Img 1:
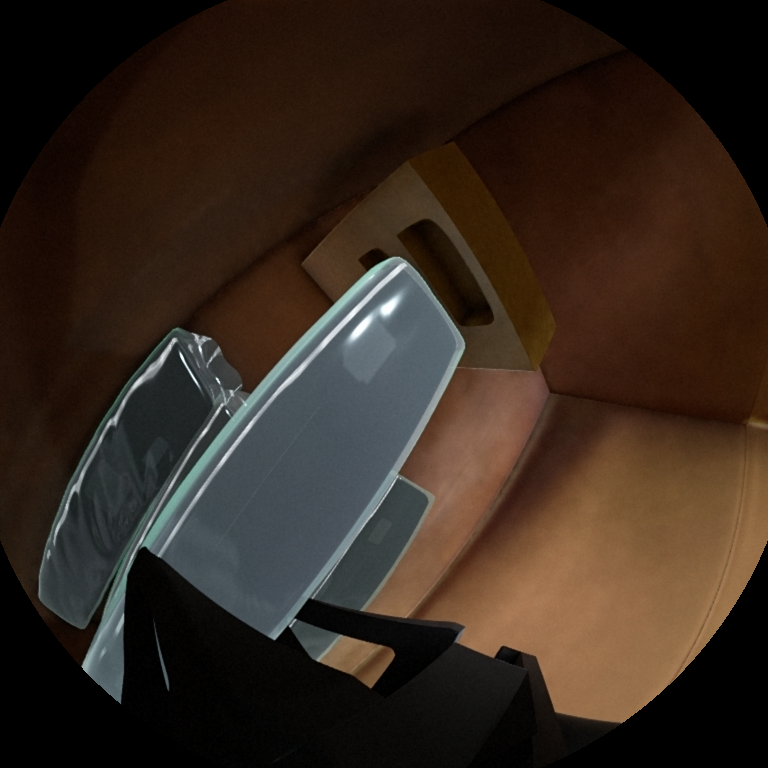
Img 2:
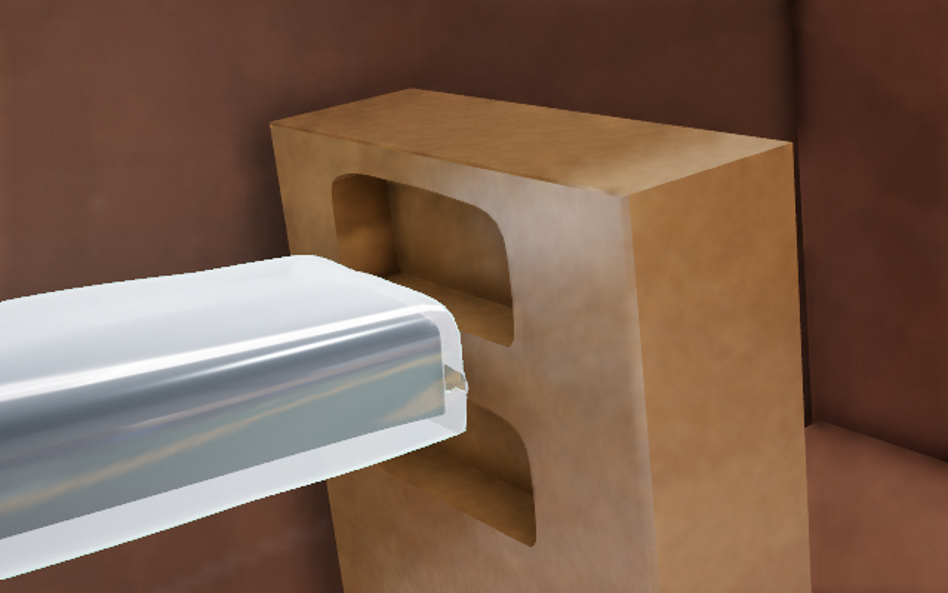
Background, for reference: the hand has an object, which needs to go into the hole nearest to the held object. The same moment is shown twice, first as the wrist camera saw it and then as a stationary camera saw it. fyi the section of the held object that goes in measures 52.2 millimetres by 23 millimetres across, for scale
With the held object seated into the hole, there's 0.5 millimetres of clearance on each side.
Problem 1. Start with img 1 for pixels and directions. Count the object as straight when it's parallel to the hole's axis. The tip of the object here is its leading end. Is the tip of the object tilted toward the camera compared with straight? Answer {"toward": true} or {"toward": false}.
{"toward": false}
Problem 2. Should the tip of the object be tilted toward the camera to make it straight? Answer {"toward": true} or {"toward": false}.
{"toward": true}
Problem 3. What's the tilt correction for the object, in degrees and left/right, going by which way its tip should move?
3° right
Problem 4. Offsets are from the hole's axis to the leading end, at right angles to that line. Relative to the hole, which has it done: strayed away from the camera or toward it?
away
